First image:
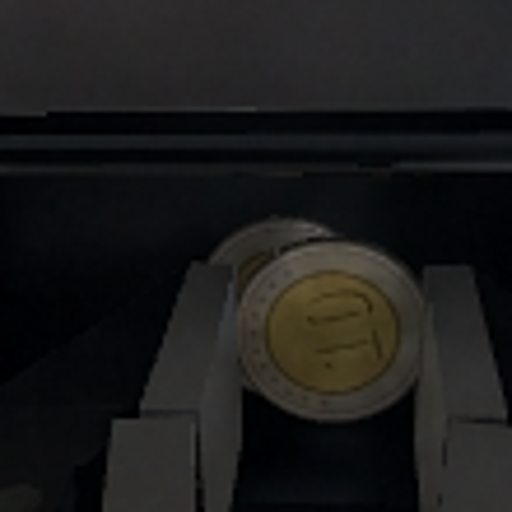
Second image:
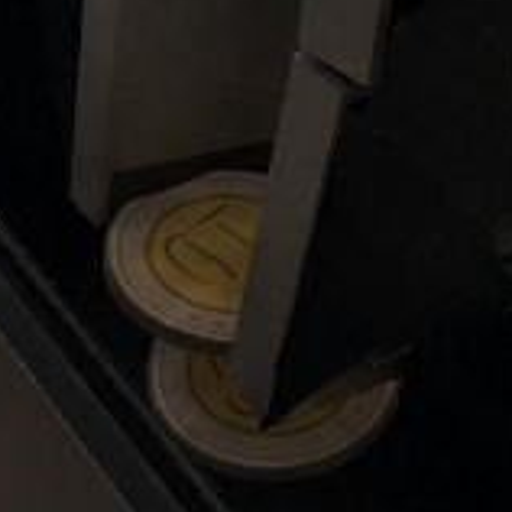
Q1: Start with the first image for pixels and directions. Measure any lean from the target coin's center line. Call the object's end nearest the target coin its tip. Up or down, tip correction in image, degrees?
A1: Down 12°

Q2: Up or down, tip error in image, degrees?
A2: Up 12°

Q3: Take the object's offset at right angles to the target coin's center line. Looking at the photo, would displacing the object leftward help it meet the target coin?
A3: Yes
